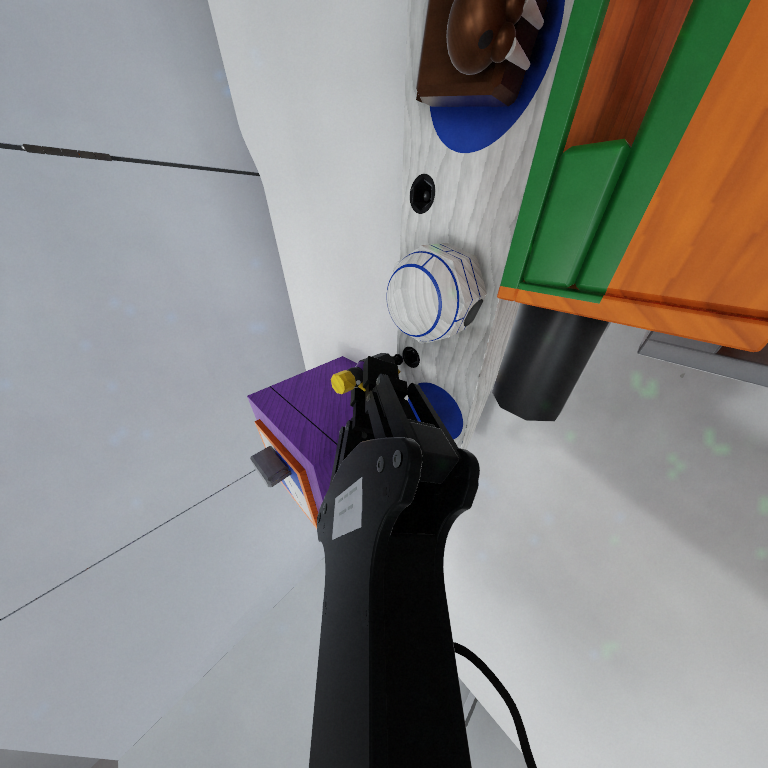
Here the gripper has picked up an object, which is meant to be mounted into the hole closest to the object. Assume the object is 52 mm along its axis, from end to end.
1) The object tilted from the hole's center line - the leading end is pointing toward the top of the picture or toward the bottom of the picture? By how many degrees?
3° down

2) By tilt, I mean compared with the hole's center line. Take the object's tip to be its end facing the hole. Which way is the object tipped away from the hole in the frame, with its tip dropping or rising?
dropping

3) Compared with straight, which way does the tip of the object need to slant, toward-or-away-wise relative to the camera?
Toward the camera

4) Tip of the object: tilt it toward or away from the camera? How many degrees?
Toward, 7°

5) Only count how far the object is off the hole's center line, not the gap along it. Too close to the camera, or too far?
Too far.

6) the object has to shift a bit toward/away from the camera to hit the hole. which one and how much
toward, 7.8 mm

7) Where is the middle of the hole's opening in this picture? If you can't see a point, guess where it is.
[410, 357]

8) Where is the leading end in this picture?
[400, 358]

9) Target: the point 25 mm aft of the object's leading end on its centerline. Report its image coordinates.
[373, 369]

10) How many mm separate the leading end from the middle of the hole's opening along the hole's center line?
1.3 mm

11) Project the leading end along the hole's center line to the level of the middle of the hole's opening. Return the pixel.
[401, 357]

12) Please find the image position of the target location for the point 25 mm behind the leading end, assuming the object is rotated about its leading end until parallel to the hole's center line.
[371, 373]
